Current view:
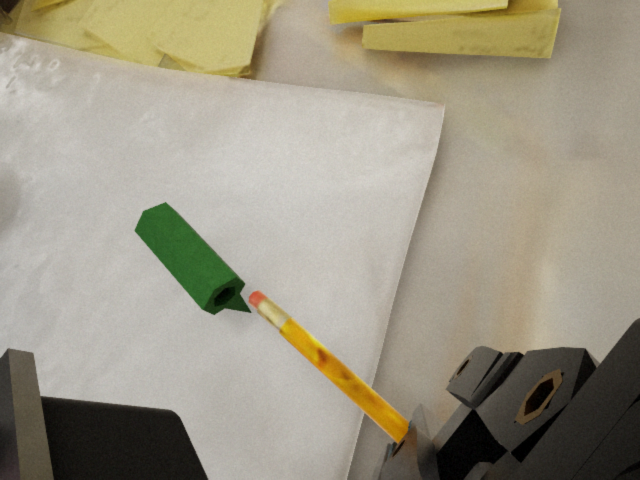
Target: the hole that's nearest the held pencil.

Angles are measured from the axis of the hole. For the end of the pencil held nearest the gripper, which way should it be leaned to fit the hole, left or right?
left
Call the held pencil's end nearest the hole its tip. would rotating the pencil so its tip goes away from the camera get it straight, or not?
yes
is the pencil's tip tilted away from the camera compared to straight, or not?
no
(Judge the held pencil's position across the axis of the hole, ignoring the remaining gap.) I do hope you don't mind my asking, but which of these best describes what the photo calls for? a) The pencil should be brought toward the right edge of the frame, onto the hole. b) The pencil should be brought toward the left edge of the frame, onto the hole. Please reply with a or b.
b
